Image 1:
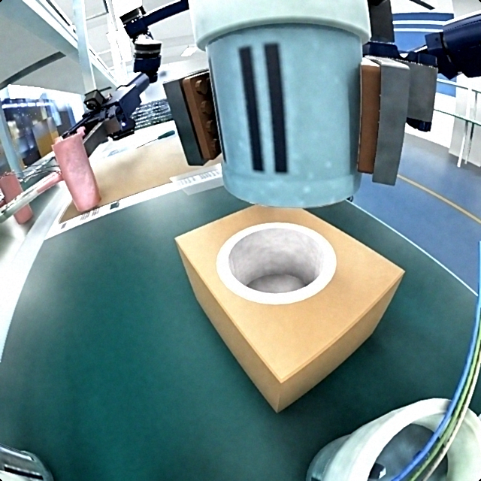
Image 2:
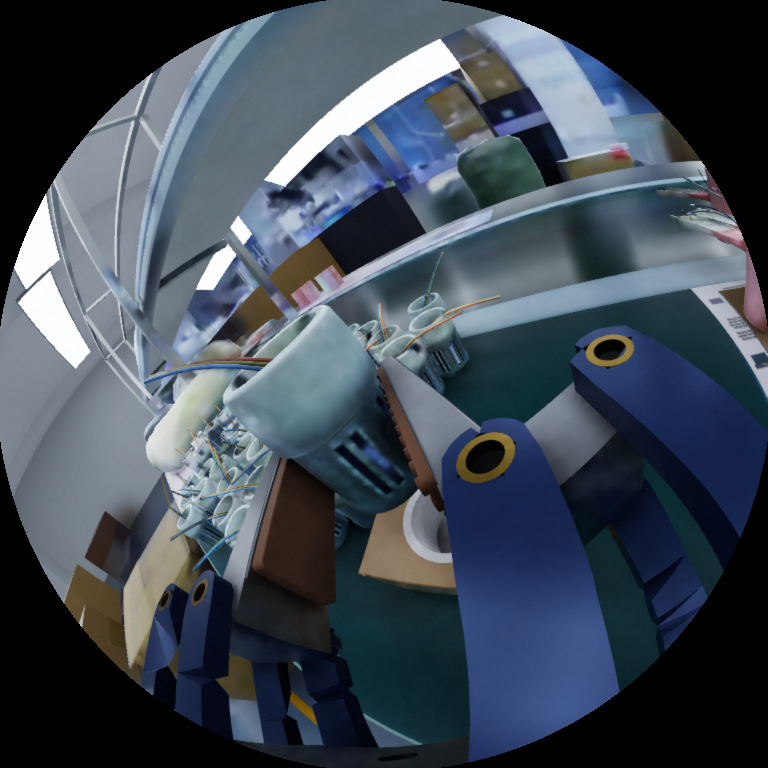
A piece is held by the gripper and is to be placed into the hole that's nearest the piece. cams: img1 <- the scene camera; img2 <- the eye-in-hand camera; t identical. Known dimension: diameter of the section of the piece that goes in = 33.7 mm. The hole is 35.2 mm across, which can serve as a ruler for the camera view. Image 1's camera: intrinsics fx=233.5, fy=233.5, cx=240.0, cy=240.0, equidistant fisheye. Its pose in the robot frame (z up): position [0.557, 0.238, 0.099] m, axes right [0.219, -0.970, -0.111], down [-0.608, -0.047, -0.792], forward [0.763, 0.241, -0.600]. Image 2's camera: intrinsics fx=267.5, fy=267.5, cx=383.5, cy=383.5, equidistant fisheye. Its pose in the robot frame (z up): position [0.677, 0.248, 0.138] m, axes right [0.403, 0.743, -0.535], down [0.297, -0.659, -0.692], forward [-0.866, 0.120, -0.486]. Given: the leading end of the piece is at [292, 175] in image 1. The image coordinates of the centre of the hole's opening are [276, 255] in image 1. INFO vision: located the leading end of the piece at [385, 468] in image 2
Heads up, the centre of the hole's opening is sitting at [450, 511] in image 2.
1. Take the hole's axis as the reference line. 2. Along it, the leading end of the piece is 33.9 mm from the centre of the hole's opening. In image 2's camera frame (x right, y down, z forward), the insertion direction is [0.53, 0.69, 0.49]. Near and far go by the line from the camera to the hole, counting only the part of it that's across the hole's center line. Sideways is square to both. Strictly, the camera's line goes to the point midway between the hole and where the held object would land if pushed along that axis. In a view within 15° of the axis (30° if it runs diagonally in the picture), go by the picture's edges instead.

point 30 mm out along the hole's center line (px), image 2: [416, 477]
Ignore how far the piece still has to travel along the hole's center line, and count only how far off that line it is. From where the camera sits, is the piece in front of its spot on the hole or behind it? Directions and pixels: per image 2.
behind
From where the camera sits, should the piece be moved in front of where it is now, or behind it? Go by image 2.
in front
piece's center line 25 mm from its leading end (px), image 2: [338, 421]
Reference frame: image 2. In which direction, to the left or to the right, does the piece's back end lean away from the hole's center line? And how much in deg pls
0°
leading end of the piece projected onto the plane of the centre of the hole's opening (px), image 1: [290, 273]
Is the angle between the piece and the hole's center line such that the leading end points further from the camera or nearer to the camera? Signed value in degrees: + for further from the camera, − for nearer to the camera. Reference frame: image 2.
0
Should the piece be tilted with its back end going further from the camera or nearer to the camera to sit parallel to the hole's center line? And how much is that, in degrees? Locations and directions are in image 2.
0°
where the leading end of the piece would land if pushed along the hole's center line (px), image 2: [428, 507]
